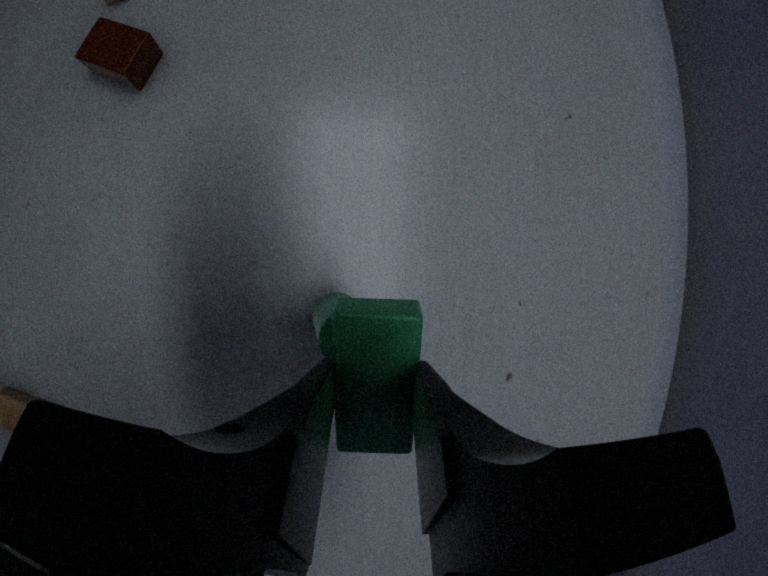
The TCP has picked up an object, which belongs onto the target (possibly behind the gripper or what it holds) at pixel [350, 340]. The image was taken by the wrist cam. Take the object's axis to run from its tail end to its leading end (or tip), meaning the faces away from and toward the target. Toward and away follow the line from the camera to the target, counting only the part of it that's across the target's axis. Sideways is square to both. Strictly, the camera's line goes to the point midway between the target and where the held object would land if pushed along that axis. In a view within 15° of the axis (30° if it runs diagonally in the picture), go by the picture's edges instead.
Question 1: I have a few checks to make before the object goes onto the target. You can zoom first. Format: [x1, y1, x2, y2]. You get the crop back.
[250, 260, 500, 510]
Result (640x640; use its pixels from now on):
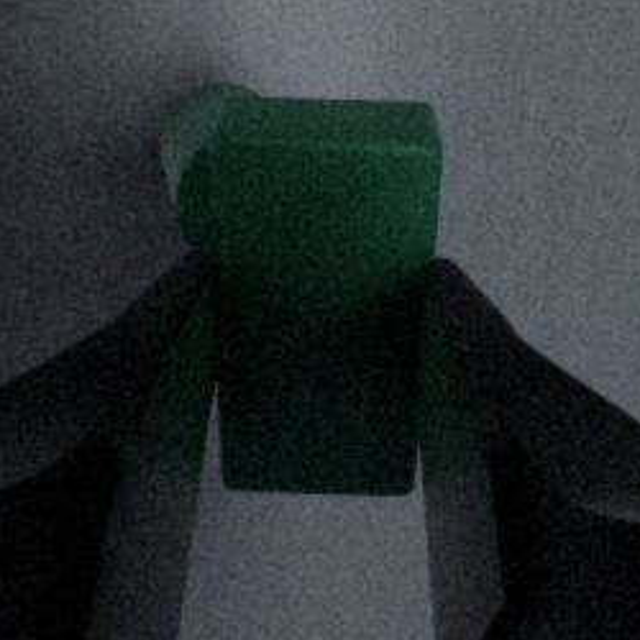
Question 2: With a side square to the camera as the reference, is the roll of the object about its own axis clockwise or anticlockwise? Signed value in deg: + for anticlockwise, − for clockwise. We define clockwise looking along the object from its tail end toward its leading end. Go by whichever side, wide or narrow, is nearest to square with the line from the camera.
1
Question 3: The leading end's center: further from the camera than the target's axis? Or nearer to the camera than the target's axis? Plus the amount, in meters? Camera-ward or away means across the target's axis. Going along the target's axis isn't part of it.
further, 0.0039 m
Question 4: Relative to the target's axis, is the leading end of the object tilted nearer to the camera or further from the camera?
nearer
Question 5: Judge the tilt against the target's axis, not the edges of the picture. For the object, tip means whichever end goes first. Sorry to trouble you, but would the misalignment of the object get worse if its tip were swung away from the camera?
No
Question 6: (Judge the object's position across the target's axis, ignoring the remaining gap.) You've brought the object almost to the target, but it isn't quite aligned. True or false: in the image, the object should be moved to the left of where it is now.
True
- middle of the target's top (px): (257, 205)
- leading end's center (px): (323, 281)
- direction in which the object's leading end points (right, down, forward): [0.01, -0.33, 0.94]
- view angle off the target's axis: 17°
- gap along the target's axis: 0.0392 m
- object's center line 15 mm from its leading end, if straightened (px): (346, 315)
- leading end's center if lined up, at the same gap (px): (295, 271)
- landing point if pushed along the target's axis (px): (280, 214)
